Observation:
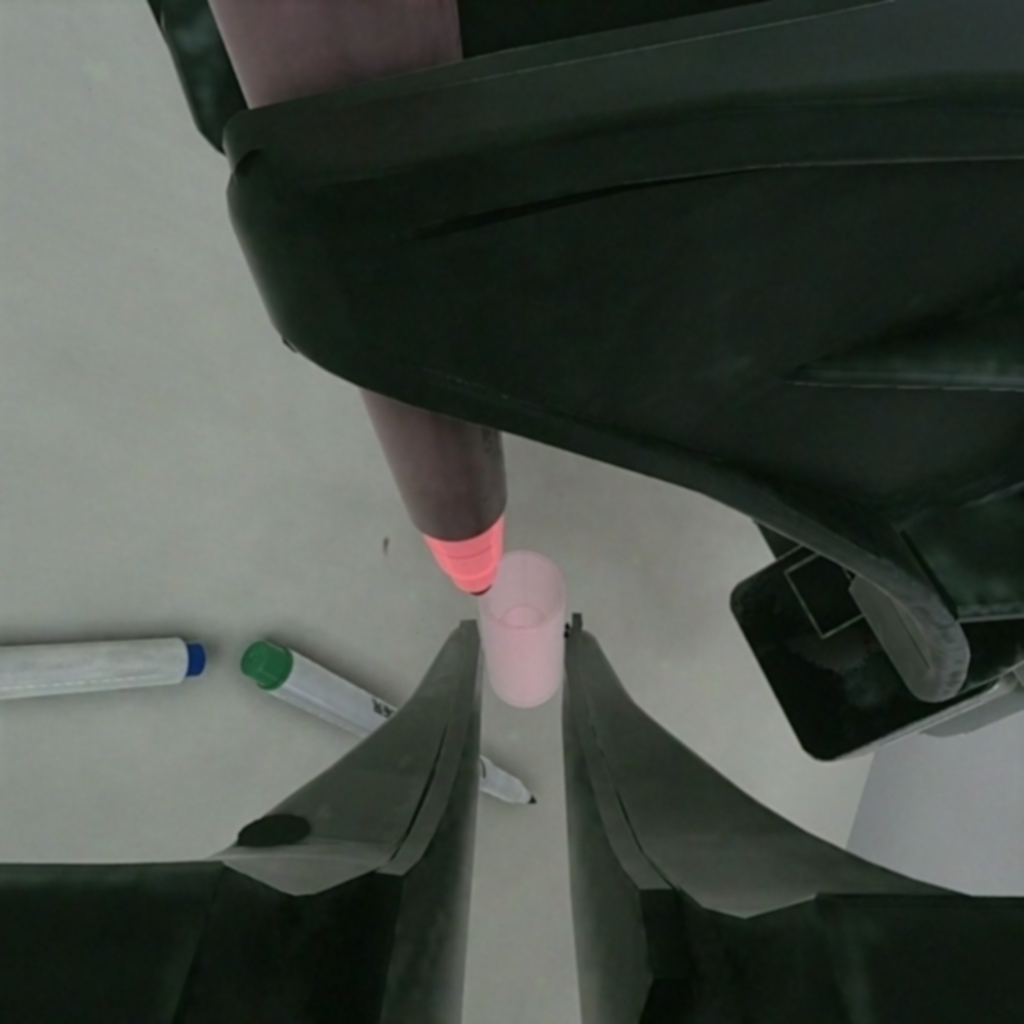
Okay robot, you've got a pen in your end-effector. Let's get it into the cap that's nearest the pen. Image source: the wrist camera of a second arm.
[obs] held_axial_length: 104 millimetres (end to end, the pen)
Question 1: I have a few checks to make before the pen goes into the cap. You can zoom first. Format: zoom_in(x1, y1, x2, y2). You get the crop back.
zoom_in(330, 490, 580, 740)
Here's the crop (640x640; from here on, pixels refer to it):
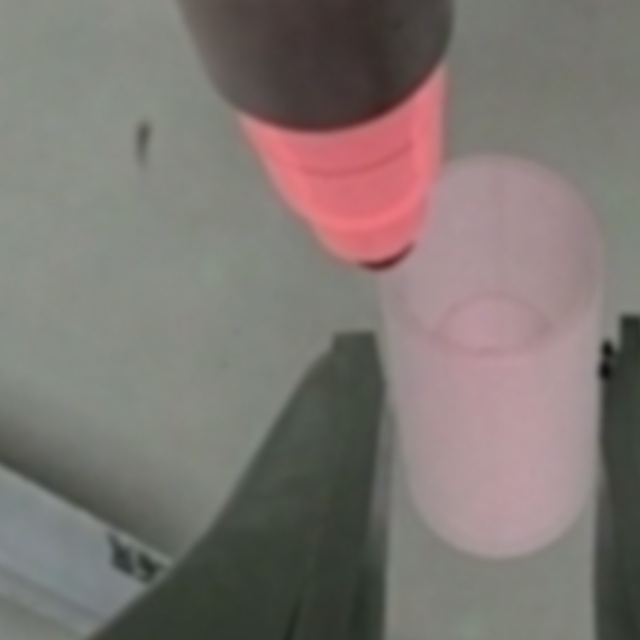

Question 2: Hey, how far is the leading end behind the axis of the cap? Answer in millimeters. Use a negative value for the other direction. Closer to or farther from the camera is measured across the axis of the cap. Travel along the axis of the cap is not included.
-1

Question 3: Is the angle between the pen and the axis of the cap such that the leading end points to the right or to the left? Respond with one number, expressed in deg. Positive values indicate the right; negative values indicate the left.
1.5

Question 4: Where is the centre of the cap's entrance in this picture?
[489, 255]

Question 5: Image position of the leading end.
[385, 254]

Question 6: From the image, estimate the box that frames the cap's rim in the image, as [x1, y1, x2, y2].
[392, 166, 587, 348]

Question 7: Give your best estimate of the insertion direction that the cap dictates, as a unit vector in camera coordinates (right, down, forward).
[0.03, 0.47, 0.88]

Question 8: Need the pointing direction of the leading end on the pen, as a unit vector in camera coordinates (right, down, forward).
[0.05, 0.47, 0.88]

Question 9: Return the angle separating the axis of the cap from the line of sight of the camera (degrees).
22.3

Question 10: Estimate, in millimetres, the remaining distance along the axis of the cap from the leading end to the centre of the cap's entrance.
3 mm

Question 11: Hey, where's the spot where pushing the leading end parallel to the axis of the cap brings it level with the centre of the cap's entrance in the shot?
[389, 276]
